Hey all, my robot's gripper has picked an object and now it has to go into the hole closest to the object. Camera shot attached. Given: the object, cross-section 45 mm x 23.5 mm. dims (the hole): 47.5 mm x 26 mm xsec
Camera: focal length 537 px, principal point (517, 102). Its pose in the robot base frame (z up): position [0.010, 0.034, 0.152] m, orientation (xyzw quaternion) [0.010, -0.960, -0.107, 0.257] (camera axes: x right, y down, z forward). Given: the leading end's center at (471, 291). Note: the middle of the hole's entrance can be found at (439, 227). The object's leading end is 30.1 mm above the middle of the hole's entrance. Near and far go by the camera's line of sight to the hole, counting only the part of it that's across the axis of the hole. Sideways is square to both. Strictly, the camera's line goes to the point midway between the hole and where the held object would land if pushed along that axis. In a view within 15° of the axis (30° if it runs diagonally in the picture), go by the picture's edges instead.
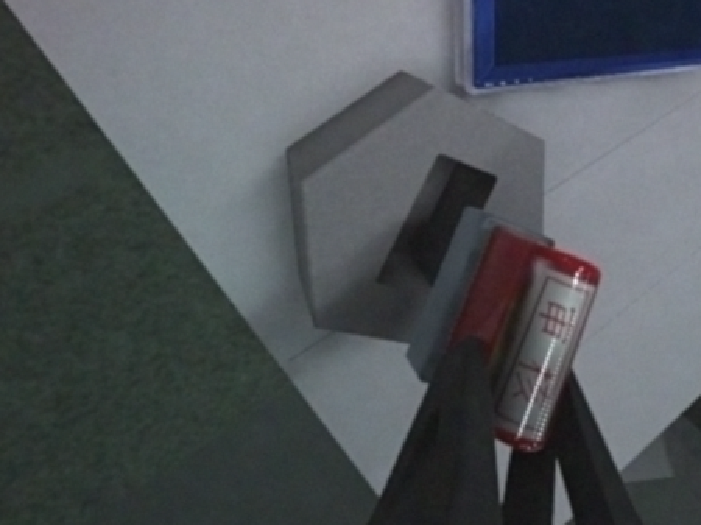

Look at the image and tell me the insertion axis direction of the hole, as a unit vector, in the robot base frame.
[0.00, 0.00, -1.00]
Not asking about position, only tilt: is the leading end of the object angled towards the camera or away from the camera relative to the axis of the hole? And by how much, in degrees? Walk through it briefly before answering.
Leading end at (471, 291)
50 mm back along its center line: (547, 346)
If it were straight, that would be at (567, 408)
The difference has a component of 46.7 px towards the camera
At about 3.14 px/mm, that's 46.7 / 3.14 = 14.9 mm
Its rear end leans asin(14.9 / 50) = 17° that way, so its leading end points away from the camera
So: Away, 17°
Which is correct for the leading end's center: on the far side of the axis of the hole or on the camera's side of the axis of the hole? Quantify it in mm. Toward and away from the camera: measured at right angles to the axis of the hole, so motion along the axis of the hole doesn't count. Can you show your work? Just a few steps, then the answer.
Leading end at (471, 291), hole at (439, 227)
Gap along the axis ≈ 30.1 mm
Pushed straight in, it lands at (434, 247)
Its miss has a component of 11.3 px away from the camera
Scale that way ≈ 2.43 px/mm
Offset = 11.3 / 2.43 = 4.7 mm
So: Far side, 4.7 mm
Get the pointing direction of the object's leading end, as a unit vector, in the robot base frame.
[-0.10, 0.30, -0.95]
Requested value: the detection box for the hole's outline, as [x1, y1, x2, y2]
[374, 152, 499, 297]
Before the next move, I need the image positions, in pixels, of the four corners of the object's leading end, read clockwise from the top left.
(465, 205), (531, 232), (476, 379), (403, 357)
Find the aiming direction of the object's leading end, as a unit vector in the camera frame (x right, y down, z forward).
[-0.40, 0.09, 0.91]
